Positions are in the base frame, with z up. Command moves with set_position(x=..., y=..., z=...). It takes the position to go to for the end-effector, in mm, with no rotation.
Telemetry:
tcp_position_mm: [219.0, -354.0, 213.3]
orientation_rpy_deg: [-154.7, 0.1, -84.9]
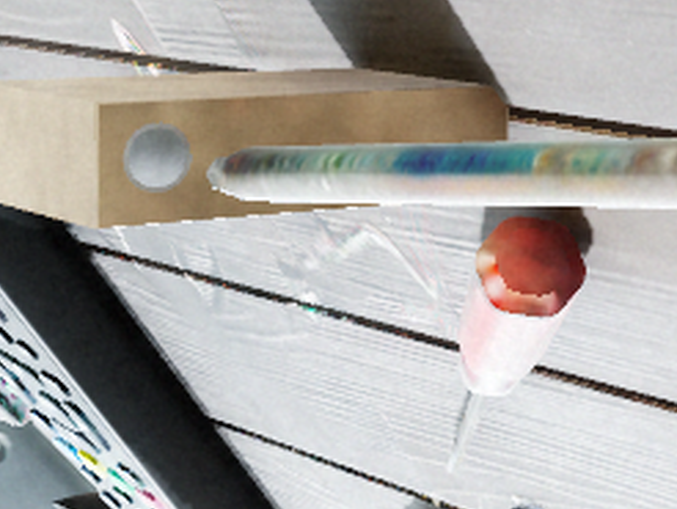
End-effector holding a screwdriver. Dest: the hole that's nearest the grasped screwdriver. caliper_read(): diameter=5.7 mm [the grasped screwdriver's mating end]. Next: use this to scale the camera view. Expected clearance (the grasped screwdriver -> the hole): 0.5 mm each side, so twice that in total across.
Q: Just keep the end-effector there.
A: set_position(x=219.0, y=-354.0, z=213.3)
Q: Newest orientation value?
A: [-154.7, 0.1, -84.9]
